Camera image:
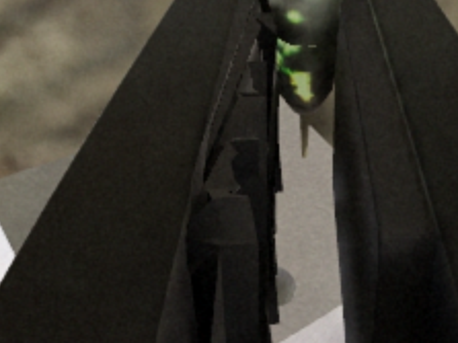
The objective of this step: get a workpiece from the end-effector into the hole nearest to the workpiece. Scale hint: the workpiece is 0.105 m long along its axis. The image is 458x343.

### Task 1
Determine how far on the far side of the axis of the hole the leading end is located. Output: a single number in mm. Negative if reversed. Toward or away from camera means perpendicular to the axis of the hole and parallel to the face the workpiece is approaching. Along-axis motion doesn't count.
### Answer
-0.5
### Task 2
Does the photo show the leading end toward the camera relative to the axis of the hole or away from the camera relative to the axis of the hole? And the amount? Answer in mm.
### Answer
0.5 mm toward
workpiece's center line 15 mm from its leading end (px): [304, 86]
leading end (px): [304, 159]
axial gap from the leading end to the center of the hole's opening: 31.6 mm
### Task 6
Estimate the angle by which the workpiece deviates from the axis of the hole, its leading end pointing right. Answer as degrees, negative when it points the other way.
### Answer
+11
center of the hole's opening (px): [273, 285]
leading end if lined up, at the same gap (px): [320, 162]
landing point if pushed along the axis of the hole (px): [260, 283]
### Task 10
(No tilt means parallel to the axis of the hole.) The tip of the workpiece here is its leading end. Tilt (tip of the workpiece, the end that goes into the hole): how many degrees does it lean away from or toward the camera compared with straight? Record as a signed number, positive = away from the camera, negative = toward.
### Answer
12°
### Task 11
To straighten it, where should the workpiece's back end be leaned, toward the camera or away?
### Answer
It should be leaned away from the camera.
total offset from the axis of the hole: 2.2 mm
